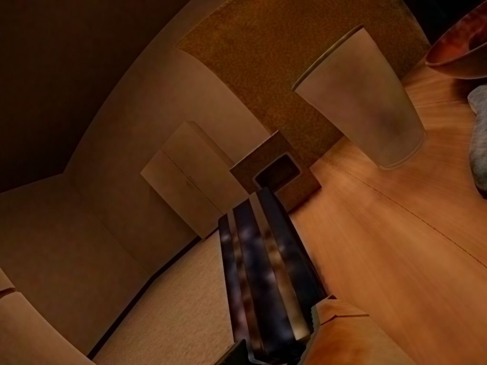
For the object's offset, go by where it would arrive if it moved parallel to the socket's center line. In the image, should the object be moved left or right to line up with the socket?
Right

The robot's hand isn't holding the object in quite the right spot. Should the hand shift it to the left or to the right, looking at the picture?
It should shift it to the right.

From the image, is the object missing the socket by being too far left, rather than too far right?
Yes

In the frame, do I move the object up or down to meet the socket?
up

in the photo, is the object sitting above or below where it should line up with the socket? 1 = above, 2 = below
2

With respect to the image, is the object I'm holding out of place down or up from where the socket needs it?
down

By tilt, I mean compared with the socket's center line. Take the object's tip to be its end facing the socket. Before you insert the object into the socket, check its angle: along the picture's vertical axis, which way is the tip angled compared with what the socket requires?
Up

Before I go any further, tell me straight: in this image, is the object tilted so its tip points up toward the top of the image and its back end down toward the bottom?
Yes

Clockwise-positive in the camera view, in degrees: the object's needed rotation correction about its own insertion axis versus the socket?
-5°

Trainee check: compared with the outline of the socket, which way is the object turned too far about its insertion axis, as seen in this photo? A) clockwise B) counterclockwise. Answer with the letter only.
A

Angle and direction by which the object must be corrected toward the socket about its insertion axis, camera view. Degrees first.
5° counterclockwise

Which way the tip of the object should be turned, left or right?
It should be turned to the right.
